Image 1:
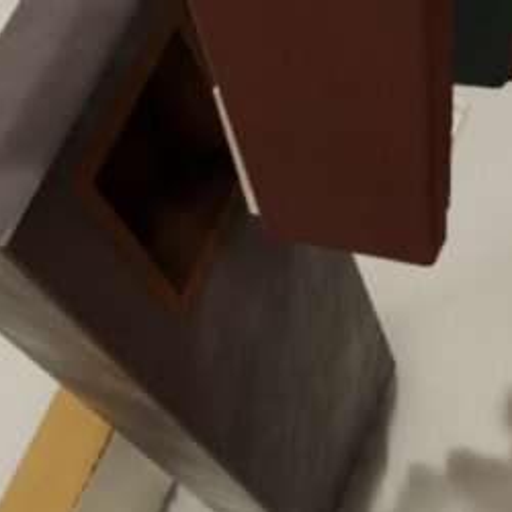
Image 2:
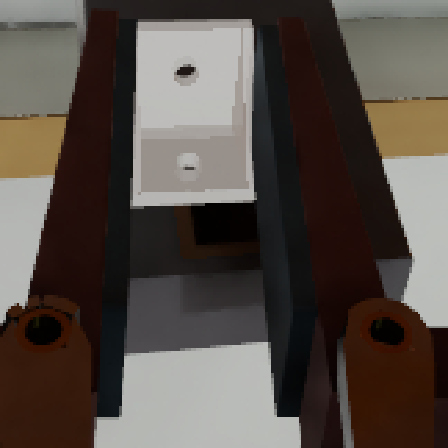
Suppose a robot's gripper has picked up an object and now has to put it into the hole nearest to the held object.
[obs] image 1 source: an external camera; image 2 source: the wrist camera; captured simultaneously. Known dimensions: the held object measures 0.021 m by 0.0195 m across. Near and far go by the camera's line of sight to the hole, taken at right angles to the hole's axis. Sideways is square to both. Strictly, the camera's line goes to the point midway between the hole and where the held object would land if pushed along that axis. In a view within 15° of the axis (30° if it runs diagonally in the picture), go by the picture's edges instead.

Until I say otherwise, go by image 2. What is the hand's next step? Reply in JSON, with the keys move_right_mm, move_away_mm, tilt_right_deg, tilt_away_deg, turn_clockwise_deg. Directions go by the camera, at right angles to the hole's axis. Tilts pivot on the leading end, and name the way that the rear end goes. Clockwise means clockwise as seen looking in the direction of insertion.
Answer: {"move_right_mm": 11.9, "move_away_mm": 3.4, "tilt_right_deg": 2, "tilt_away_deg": -11, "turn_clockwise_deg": -1}
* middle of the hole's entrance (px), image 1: [178, 171]
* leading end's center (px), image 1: [268, 91]
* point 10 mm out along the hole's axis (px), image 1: [246, 174]
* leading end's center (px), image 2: [186, 165]
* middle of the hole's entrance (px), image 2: [253, 189]
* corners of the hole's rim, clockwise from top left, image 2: [181, 146], [305, 139], [329, 235], [195, 245]
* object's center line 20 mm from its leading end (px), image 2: [195, 64]
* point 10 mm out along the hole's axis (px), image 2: [260, 150]
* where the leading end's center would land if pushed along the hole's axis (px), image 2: [182, 195]
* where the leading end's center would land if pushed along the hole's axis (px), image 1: [217, 92]
